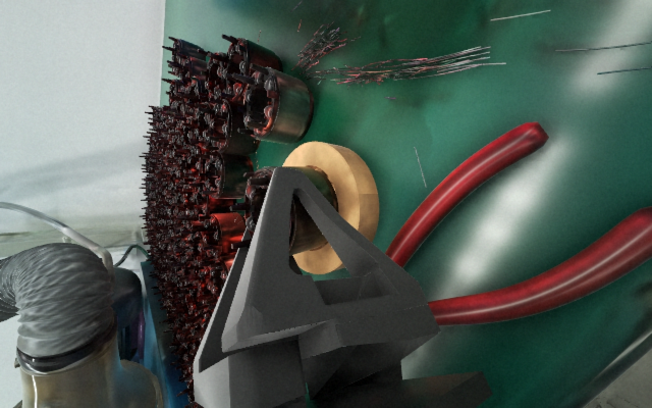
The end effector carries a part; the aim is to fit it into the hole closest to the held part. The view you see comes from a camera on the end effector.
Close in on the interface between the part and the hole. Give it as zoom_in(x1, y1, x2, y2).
zoom_in(170, 70, 390, 290)
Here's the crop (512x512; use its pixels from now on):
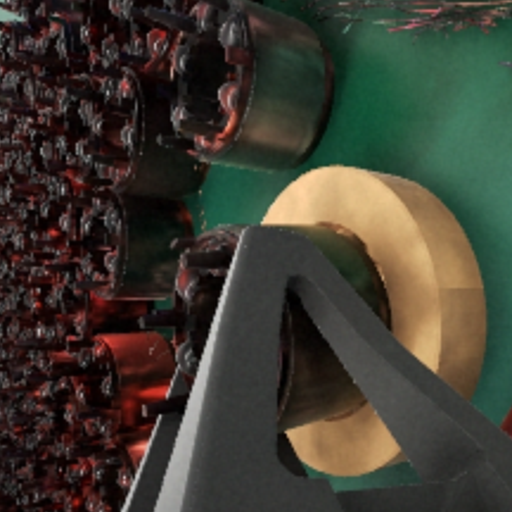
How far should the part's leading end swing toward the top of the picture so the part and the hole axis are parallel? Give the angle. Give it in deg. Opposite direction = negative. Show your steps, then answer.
Leading end at (329,319)
30 mm back along its center line: (228,333)
If it were straight, that would be at (228,324)
The difference has a component of 9.1 px toward the bottom of the picture
At about 4.4 px/mm, that's 9.1 / 4.4 = 2.1 mm
Its rear end leans asin(2.1 / 30) = 4° that way, so its leading end points toward the top of the picture
Final answer: -4
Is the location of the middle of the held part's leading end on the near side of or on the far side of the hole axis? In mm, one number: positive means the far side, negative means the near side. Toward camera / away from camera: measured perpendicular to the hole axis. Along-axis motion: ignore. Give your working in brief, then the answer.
Leading end at (329,319), hole at (320,321)
Gap along the axis ≈ 2.8 mm
Pushed straight in, it lands at (337,319)
Its miss has a component of 17.5 px to the near side
Scale that way ≈ 2.34 px/mm
Offset = 17.5 / 2.34 = 7.5 mm
Final answer: -7.5
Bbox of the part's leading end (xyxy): [279, 231, 392, 406]
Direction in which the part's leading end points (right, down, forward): [0.73, -0.10, 0.68]
